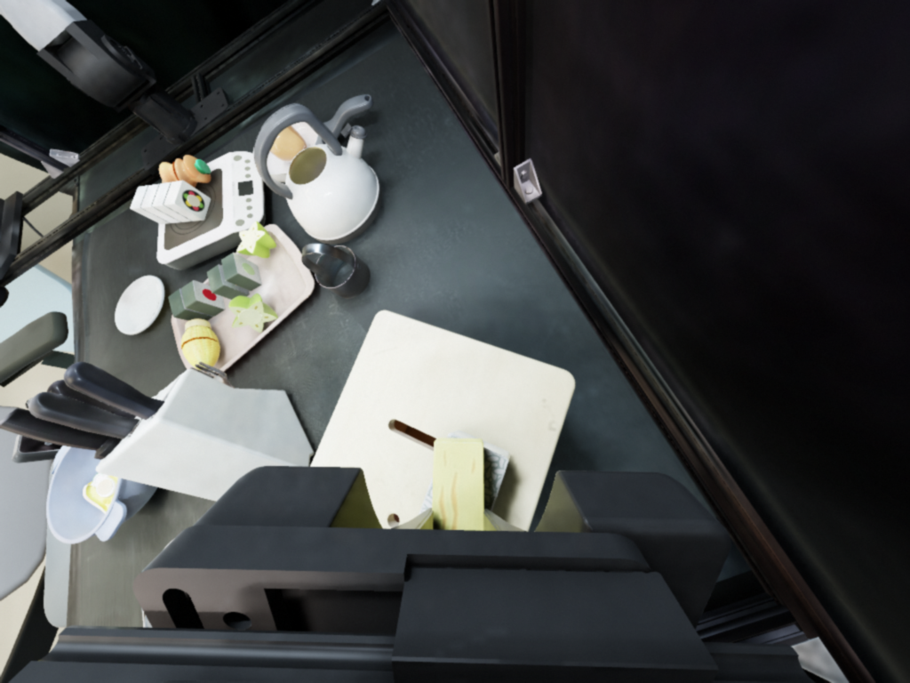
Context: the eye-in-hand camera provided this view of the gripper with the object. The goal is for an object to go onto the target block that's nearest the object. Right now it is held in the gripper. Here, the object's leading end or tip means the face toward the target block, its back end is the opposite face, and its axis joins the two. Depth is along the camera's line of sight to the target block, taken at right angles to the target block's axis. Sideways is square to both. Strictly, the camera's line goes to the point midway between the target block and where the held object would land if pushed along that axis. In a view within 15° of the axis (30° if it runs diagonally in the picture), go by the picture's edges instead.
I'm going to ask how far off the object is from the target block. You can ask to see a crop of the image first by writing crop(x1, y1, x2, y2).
crop(320, 403, 600, 683)
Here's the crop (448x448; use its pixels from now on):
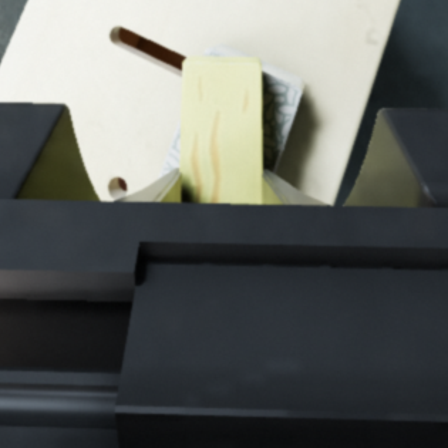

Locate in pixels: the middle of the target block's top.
(216, 169)

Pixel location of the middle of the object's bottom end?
(222, 179)

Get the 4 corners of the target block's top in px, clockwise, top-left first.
(206, 49), (300, 91), (228, 307), (133, 247)

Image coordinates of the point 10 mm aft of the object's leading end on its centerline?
(220, 194)

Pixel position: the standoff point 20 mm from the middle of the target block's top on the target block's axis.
(200, 194)

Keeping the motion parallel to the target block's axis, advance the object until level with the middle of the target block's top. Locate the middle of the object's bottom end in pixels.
(226, 172)

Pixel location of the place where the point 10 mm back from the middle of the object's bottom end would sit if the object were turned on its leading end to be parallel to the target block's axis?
(214, 192)

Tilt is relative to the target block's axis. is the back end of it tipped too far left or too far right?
right

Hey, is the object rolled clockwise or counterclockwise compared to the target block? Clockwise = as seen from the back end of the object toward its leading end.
counterclockwise

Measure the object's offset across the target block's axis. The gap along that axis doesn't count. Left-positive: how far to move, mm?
3.1 mm
